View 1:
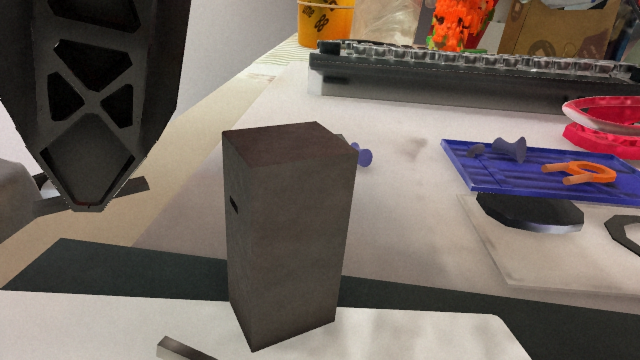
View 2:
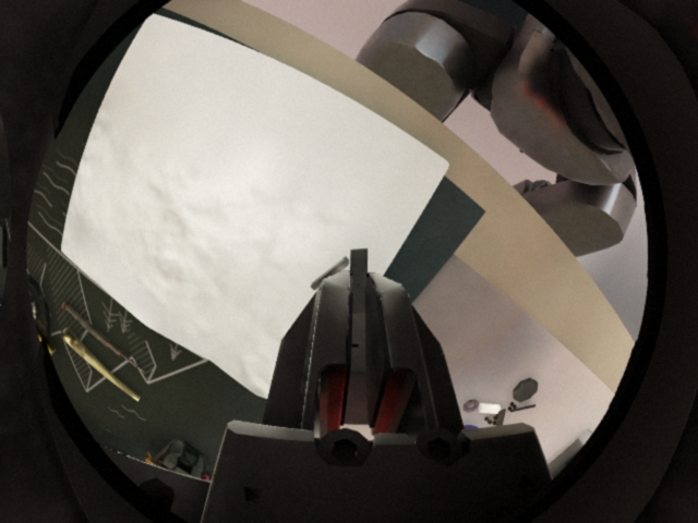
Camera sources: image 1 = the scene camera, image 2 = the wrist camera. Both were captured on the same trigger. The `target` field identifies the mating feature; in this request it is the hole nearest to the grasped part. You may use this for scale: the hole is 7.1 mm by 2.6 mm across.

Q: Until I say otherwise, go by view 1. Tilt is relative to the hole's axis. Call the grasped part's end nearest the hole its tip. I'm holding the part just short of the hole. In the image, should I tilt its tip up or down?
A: Down
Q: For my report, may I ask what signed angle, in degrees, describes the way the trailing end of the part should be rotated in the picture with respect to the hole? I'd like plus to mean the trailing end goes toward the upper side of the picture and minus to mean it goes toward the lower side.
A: +5°
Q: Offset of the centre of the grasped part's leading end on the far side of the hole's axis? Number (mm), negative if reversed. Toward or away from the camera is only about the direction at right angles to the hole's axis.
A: -2.5
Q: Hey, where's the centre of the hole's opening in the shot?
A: [233, 204]
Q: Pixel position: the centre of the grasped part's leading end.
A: [147, 182]
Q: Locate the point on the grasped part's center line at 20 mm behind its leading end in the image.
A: [51, 205]
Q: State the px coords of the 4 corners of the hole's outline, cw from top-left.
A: [229, 194], [237, 206], [237, 214], [229, 201]
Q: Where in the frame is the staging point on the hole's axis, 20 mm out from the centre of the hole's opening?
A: [155, 219]
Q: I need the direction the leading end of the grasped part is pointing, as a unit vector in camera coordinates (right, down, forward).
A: [0.87, -0.26, 0.43]
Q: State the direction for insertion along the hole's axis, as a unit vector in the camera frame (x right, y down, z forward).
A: [0.87, -0.16, 0.46]
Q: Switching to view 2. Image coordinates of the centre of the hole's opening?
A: [350, 345]
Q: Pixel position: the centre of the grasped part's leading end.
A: [358, 312]
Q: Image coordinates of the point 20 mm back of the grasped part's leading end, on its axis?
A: [358, 258]
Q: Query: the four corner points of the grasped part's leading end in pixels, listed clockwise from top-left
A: [349, 312], [366, 311], [366, 313], [350, 314]
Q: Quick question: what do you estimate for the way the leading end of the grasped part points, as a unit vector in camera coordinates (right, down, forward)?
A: [0.01, 0.98, 0.21]
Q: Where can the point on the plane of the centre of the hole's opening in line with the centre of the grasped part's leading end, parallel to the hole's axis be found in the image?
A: [356, 358]
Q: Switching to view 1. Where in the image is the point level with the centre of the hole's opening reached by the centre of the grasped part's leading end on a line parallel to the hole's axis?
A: [229, 169]
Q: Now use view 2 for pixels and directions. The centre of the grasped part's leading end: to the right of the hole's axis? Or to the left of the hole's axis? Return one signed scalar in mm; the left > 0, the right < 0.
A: -2.7
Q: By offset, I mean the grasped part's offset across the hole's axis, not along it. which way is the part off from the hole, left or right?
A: right
